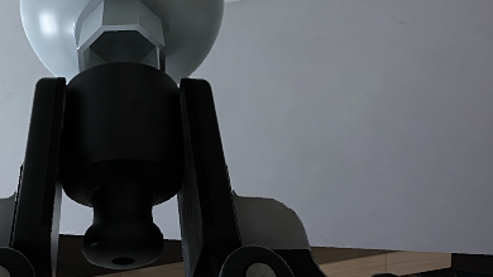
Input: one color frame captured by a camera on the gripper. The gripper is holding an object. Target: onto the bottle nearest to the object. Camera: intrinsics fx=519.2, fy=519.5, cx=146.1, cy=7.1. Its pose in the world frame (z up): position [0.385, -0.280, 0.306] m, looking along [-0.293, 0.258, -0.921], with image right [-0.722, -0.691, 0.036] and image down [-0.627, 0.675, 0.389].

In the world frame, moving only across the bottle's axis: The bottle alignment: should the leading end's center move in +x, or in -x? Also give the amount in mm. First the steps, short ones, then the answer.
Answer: Move right ≈ -0.1 mm, along [-0.74, -0.67, 0.00]
Move away from the camera ≈ -4.9 mm, along [-0.67, 0.74, 0.00]
x: -0.1 × -0.74 + -4.9 × -0.67 = 3.4 mm
Answer: +x, 3.4 mm
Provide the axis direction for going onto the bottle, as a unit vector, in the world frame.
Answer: [0.00, 0.00, -1.00]
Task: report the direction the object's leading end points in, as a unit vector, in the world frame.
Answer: [0.28, -0.29, -0.91]
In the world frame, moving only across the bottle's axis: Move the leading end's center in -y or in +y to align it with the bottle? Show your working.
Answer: Move right ≈ -0.1 mm, along [-0.74, -0.67, 0.00]
Move away from the camera ≈ -4.9 mm, along [-0.67, 0.74, 0.00]
y: -0.1 × -0.67 + -4.9 × 0.74 = -3.6 mm
Answer: -y
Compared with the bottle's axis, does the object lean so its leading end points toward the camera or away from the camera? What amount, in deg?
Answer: Toward, 24°
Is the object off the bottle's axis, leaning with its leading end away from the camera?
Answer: No
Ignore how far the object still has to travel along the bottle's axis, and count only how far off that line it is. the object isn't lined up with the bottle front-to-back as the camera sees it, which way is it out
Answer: back, away from the camera
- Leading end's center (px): [121, 95]
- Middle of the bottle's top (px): [121, 64]
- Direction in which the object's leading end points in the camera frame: [-0.04, -0.73, 0.68]
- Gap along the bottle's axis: 6.1 mm
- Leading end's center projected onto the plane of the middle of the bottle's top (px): [122, 81]
